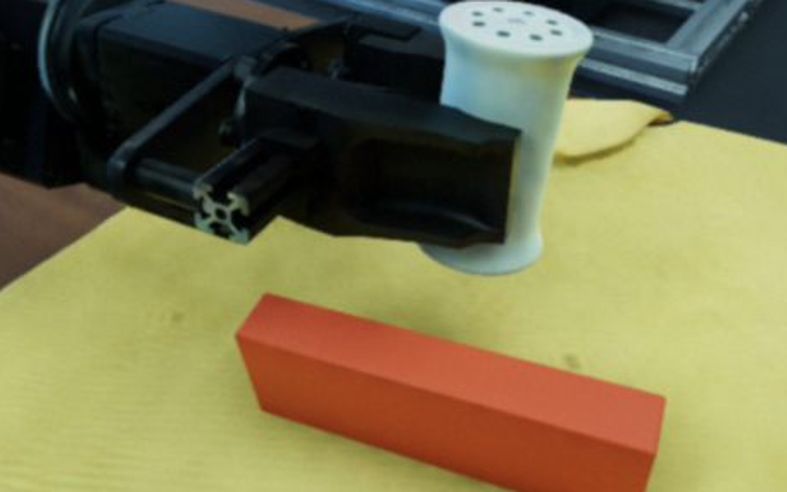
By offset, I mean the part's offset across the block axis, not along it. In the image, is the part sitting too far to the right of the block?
Yes
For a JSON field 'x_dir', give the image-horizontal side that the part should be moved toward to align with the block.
left
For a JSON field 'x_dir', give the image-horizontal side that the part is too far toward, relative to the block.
right
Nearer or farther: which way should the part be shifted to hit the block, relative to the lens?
Nearer
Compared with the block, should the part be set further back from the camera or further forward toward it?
Further forward
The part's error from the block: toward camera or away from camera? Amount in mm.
Away from camera, 33 mm.
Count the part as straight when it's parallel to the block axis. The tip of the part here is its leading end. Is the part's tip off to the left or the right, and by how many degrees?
The left, 9°
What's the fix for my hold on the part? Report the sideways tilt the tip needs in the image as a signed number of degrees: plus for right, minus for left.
9°
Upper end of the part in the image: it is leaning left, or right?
right
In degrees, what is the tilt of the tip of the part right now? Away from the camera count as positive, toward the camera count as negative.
-8°
